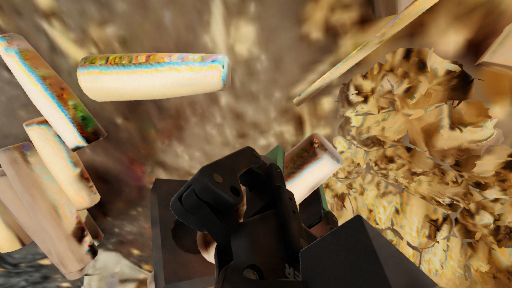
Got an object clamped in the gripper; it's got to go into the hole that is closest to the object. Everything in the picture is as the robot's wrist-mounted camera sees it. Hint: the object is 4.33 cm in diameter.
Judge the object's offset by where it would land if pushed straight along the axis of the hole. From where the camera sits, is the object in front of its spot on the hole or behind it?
in front

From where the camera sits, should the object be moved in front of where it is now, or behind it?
behind

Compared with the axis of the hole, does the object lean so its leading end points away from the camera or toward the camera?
Toward

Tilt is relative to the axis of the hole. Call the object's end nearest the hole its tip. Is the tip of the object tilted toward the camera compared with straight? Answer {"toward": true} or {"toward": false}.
{"toward": true}

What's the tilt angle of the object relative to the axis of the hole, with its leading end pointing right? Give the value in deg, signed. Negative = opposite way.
-11

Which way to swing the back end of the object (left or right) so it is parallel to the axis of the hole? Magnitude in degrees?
Left, 11°
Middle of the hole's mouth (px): (194, 231)
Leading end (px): (214, 243)
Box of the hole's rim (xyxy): [171, 212, 215, 254]
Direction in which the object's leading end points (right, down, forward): [-0.66, 0.66, 0.35]
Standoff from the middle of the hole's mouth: 11.2 mm
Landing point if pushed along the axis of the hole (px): (210, 249)
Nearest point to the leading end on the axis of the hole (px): (198, 225)
